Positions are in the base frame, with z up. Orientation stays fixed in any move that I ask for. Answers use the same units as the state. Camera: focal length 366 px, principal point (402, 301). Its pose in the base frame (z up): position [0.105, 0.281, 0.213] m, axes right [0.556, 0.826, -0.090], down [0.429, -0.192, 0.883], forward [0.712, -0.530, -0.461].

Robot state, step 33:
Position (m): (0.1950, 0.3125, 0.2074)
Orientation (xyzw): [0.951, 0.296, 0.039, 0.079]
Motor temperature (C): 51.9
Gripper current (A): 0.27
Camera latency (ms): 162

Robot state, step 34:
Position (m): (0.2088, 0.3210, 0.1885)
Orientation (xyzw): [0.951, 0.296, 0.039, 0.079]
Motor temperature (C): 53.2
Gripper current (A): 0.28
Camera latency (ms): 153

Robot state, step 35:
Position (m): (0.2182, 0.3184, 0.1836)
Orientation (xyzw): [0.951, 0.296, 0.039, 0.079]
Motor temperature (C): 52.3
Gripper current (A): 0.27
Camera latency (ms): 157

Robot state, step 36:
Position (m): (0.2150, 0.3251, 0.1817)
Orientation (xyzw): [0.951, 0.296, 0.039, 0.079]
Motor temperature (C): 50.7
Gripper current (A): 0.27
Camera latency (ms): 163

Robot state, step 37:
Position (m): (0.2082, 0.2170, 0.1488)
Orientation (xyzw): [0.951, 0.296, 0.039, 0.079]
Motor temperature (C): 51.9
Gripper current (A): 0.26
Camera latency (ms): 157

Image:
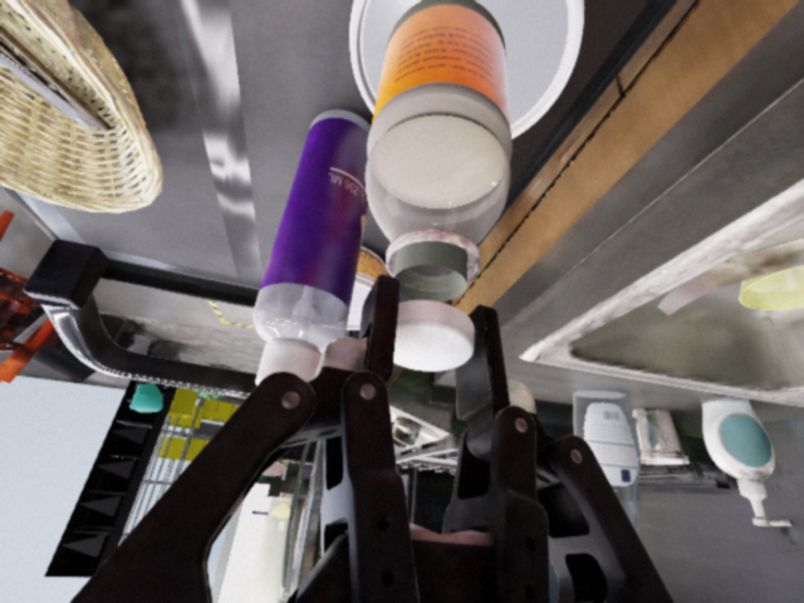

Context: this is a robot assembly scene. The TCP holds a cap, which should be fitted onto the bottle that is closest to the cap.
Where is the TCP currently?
(0.2082, 0.2170, 0.1488)

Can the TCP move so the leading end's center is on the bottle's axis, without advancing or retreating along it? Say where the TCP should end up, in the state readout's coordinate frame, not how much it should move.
(0.2005, 0.2232, 0.1488)

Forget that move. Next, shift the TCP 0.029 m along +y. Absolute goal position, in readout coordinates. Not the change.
(0.2082, 0.2460, 0.1488)
